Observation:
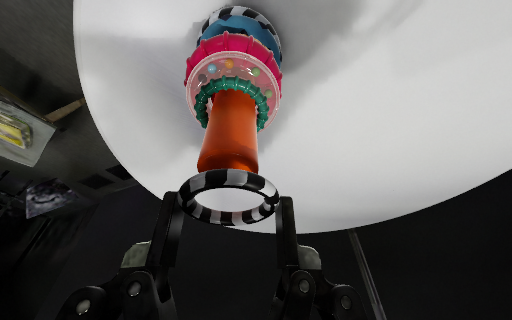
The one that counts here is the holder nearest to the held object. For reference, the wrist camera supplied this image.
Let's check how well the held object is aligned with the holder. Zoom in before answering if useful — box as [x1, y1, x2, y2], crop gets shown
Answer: [150, 100, 280, 230]
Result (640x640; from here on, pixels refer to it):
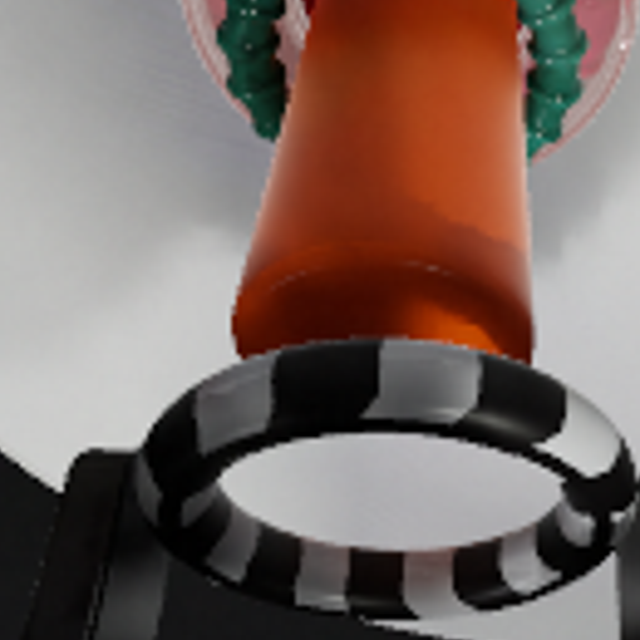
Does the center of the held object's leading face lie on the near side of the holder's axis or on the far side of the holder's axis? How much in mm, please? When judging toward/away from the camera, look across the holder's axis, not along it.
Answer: 4.3 mm to the far side
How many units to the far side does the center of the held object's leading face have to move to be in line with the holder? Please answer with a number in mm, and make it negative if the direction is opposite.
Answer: -4.3
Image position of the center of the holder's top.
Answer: (383, 360)
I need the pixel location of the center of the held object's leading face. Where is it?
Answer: (398, 465)
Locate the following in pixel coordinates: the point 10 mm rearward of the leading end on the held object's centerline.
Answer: (393, 538)
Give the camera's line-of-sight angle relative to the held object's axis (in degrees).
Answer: 60
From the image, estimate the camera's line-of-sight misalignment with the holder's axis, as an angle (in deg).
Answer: 54
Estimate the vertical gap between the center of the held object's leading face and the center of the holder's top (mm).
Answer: 13.1
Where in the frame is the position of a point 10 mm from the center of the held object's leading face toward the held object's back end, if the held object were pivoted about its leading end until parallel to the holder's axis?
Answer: (392, 538)
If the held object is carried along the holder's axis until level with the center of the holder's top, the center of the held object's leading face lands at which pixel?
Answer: (405, 381)
